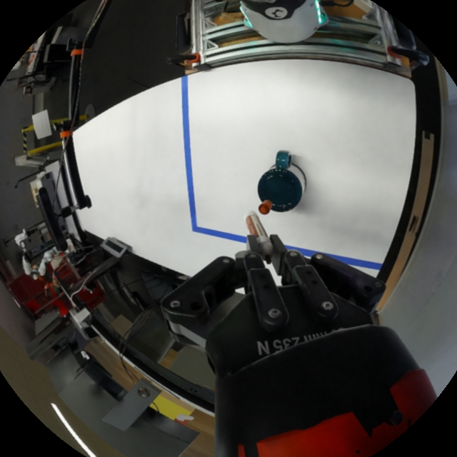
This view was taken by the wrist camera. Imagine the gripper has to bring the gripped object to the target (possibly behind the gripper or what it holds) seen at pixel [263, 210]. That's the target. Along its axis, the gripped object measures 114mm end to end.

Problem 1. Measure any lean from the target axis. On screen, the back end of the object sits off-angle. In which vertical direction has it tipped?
Up
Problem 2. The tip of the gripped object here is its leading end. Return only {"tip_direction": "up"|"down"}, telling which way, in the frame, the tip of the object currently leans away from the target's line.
{"tip_direction": "down"}
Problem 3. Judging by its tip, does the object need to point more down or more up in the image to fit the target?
up
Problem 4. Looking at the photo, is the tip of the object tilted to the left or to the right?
To the left.
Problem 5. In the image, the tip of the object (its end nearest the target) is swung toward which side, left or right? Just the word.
left
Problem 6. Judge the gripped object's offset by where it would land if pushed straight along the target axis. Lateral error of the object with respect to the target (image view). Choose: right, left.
Left
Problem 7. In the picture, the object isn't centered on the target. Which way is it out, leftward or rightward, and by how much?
Leftward, 8 mm
